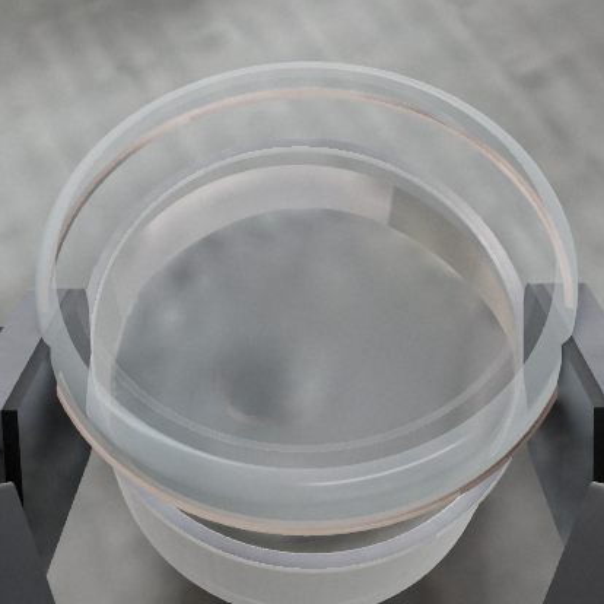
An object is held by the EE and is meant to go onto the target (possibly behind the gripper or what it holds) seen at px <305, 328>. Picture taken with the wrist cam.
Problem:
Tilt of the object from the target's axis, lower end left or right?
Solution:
right
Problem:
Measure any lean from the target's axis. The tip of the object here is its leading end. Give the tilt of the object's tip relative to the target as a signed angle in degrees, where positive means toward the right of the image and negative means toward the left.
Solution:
+4°
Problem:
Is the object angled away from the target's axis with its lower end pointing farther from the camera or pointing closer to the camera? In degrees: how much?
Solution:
closer, 10°
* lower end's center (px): [303, 280]
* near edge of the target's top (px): [288, 572]
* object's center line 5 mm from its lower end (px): [302, 254]
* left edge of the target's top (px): [76, 309]
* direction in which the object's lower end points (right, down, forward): [0.07, 0.74, 0.67]
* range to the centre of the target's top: 16.3 cm
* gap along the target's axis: 14.4 mm
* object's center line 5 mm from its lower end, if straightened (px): [304, 261]
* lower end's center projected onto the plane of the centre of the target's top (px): [300, 330]
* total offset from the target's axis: 0.7 mm
